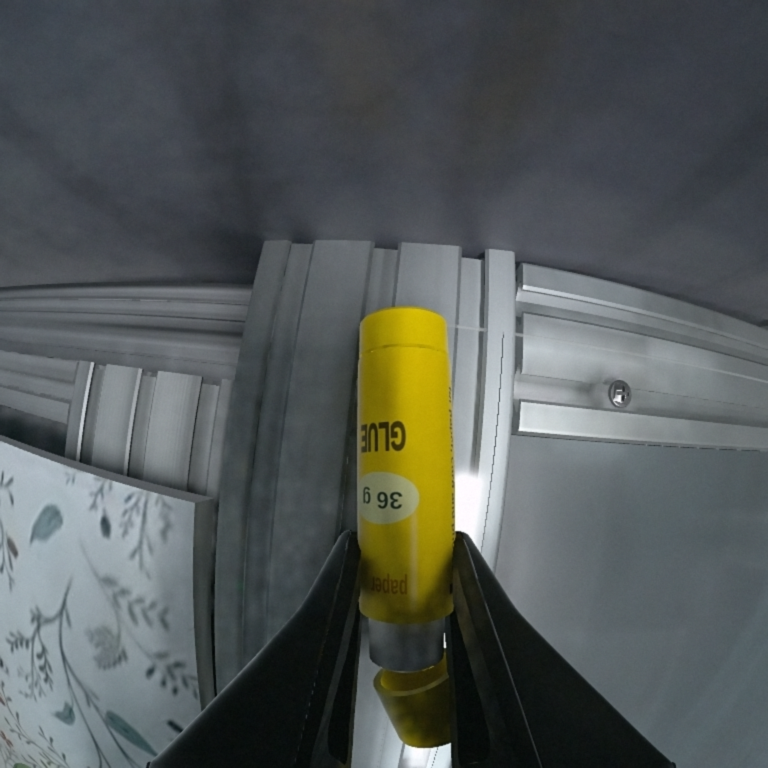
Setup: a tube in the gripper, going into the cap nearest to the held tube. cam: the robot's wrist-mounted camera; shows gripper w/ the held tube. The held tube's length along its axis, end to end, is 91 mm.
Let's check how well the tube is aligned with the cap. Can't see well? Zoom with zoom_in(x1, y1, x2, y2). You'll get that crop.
zoom_in(140, 318, 590, 768)
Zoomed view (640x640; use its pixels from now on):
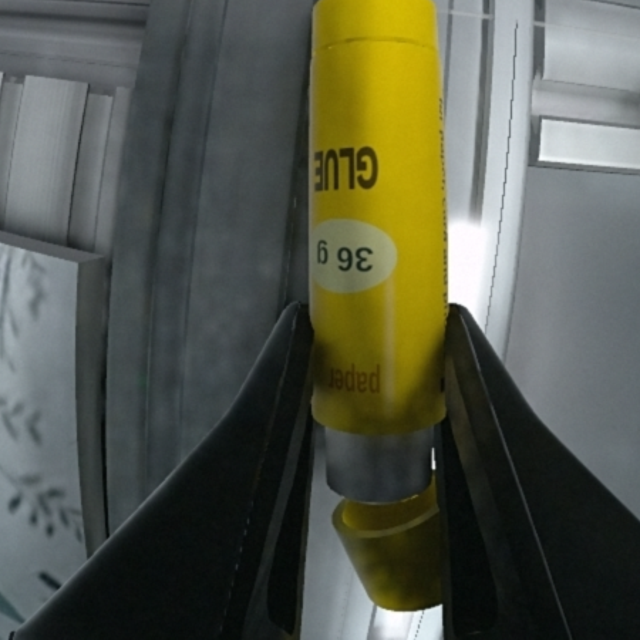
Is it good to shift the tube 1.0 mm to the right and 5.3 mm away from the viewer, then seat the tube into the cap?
Not yet. Tilt the tube's tail end 19° to the left, pivoting on its leading end. Then make that move, and slide it straight in.
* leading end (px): x=379, y=483
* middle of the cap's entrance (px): x=392, y=500
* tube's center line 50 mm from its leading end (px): x=378, y=226
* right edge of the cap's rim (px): x=441, y=481
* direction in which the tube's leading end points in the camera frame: [0.01, 0.97, -0.24]
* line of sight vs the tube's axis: 63°
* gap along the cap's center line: 7.9 mm
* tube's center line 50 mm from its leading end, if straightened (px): x=286, y=242
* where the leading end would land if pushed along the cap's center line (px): x=392, y=514
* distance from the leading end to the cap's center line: 5.4 mm
